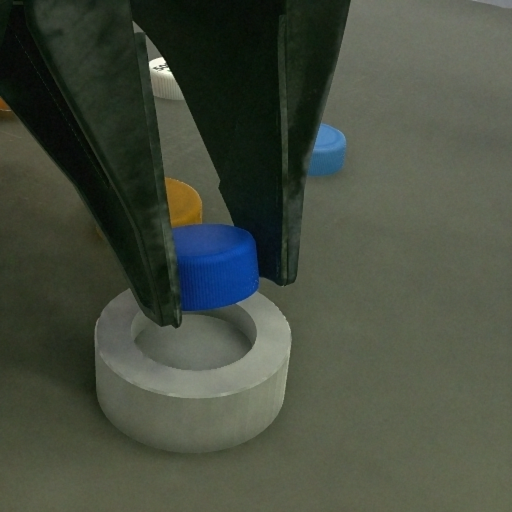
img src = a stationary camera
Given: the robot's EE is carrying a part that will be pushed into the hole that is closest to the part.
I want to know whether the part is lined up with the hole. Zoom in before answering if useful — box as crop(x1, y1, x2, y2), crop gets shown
crop(80, 240, 320, 480)
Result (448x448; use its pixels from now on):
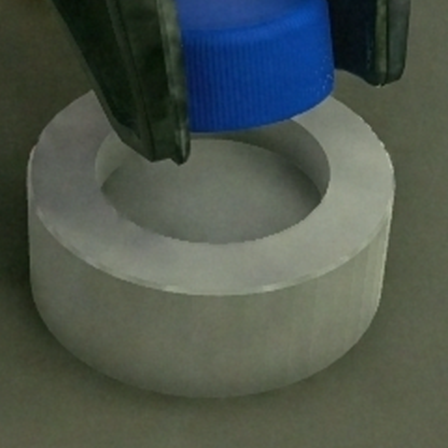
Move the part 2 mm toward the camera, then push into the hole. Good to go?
No. That move goes the wrong way. Swing the part's upper end 8° right and 14° toward the camera, pivoting on its bottom. Shift the part 2 mm away from the camera. Then guide it straight in.
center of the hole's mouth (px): (213, 166)
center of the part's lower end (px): (225, 88)
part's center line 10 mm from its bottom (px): (219, 22)
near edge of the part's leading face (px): (219, 132)
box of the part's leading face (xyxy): [115, 50, 335, 132]
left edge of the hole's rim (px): (95, 160)
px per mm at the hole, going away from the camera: 4.2
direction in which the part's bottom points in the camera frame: [0.06, 0.94, 0.33]
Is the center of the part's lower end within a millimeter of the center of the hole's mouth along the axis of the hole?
no
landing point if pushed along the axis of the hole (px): (220, 176)
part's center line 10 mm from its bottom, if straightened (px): (228, 29)
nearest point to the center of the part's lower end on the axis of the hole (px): (217, 79)
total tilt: 16°
